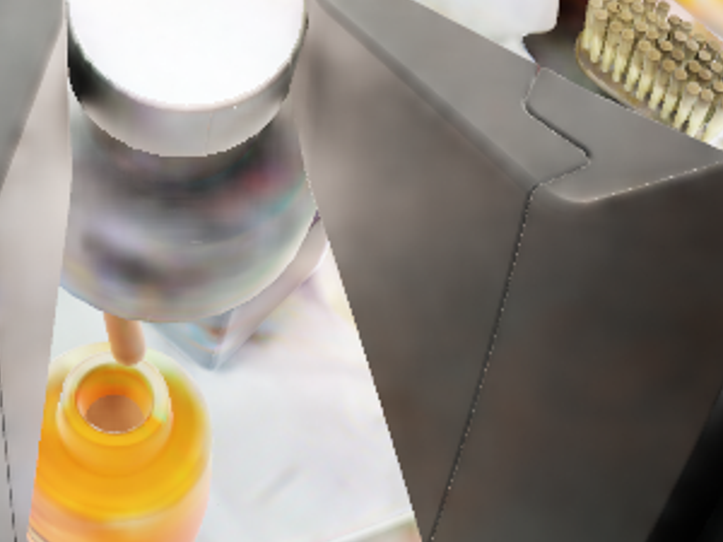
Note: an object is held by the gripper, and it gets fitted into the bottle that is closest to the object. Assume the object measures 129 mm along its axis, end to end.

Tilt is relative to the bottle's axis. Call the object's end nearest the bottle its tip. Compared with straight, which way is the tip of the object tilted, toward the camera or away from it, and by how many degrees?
Away from the camera, 8°
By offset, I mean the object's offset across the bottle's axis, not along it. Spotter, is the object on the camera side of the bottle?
No
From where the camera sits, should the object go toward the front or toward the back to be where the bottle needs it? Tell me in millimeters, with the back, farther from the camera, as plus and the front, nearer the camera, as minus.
-7.5 mm
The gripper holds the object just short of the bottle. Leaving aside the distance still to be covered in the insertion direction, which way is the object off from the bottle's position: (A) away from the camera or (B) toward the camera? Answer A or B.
A
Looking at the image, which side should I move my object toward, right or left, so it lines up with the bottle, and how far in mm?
Left, 2.2 mm
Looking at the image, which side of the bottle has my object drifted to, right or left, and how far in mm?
Right, 2.2 mm
